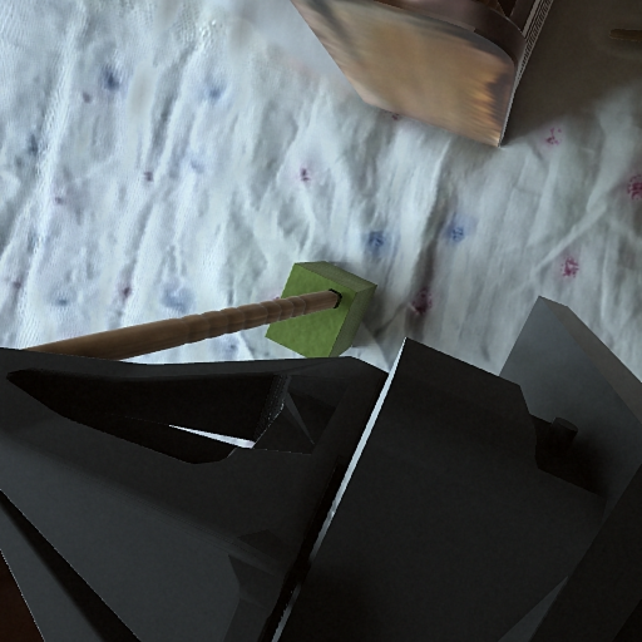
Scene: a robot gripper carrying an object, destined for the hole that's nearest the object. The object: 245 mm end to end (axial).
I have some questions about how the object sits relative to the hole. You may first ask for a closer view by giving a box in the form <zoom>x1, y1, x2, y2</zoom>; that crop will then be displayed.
<zoom>240, 250, 370, 380</zoom>
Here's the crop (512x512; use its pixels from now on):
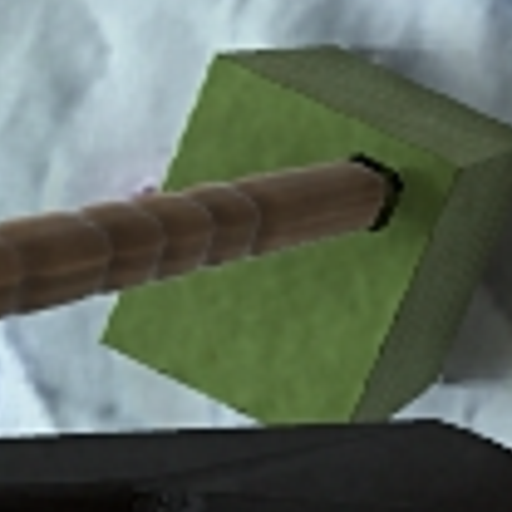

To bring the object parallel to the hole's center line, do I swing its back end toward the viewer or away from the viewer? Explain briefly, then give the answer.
If it were straight, the object would be seen about 16° from end-on
It's seen about 27° from end-on
Its back end leans 27 - 16 = 11° away from the viewer, so its leading end points toward the viewer
Answer: Toward
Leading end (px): [356, 194]
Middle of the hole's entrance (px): [365, 193]
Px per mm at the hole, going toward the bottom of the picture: 8.8
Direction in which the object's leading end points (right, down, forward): [0.46, -0.13, 0.88]
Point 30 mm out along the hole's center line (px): [289, 217]
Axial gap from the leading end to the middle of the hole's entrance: 3.4 mm
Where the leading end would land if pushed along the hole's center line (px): [364, 191]
